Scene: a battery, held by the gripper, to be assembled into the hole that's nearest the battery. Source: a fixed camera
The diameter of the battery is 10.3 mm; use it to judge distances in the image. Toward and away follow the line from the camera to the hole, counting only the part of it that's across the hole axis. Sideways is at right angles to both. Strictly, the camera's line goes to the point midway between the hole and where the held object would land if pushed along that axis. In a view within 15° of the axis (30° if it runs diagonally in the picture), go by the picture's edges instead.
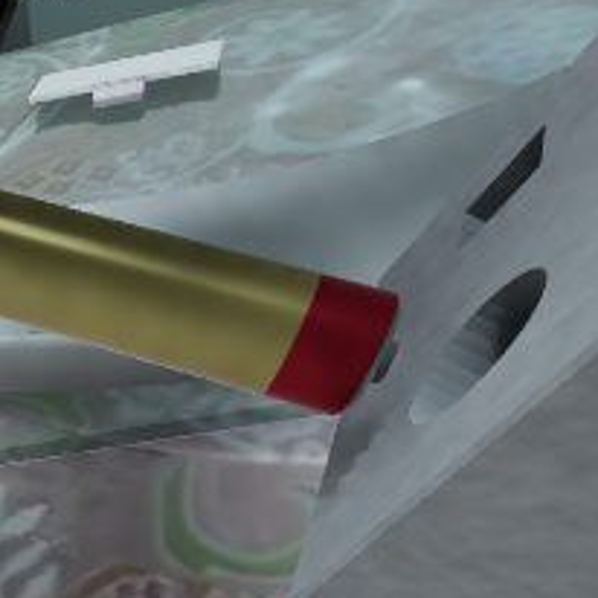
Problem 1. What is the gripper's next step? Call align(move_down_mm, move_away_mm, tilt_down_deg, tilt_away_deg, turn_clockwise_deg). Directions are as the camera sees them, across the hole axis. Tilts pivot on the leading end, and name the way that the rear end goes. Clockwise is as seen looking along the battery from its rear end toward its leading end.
align(-3.5, -5.0, -11, -4, 0)

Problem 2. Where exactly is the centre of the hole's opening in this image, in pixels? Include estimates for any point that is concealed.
(473, 348)

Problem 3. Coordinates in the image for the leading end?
(387, 363)

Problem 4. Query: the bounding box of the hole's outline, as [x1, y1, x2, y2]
[409, 268, 547, 423]

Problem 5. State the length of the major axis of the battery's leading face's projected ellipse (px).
128

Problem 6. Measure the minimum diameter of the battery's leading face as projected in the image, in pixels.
20

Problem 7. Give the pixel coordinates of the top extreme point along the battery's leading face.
(419, 304)

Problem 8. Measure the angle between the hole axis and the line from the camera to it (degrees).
74

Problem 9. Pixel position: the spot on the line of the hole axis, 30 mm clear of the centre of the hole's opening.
(118, 170)

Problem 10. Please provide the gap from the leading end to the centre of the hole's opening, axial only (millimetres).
3.1

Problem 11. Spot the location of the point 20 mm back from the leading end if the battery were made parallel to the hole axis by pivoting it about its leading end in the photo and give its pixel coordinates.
(167, 251)

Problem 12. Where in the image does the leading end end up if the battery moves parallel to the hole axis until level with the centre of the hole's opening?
(422, 380)
